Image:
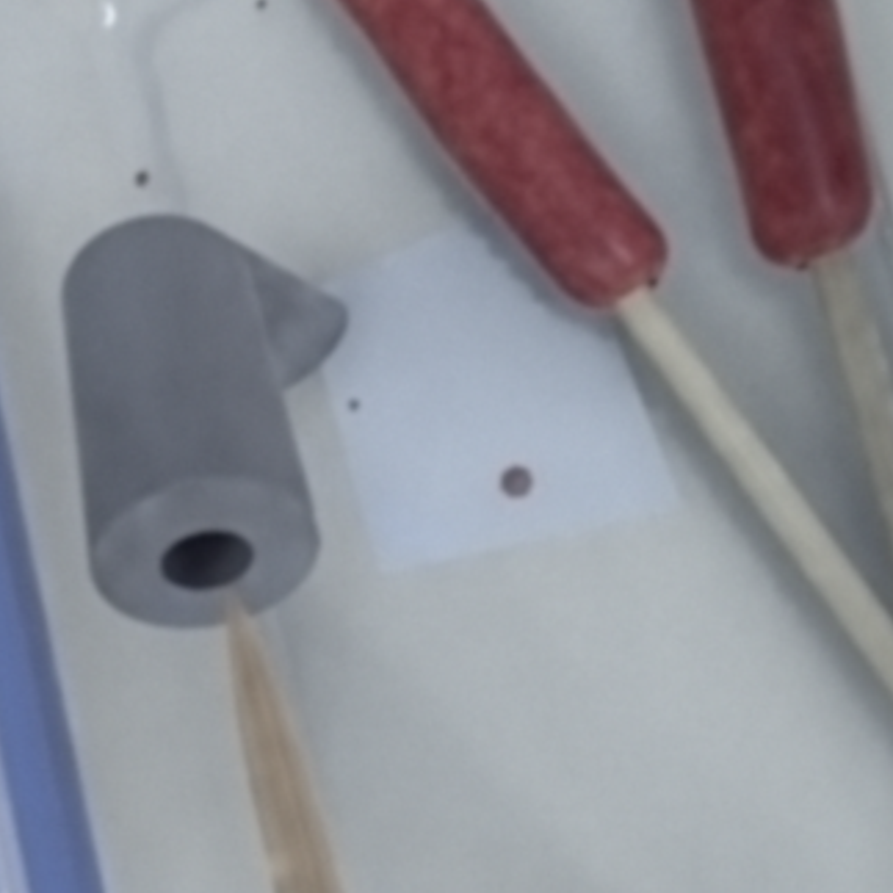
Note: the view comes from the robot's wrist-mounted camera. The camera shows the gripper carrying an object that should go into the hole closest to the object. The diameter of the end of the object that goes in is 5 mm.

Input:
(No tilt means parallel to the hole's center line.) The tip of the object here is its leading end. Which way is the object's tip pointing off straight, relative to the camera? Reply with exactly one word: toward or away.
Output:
away

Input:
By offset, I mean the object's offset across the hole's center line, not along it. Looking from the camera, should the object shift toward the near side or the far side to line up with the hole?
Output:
Far side

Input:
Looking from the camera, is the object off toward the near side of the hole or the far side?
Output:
Near side

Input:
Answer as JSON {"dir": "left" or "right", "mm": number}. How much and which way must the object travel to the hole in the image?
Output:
{"dir": "left", "mm": 1.6}

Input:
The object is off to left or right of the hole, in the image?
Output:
Right

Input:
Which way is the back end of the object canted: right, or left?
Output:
It's canted right.

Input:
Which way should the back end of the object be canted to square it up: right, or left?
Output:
It should be canted left.

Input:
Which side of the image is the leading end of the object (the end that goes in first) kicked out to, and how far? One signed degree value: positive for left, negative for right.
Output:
2°
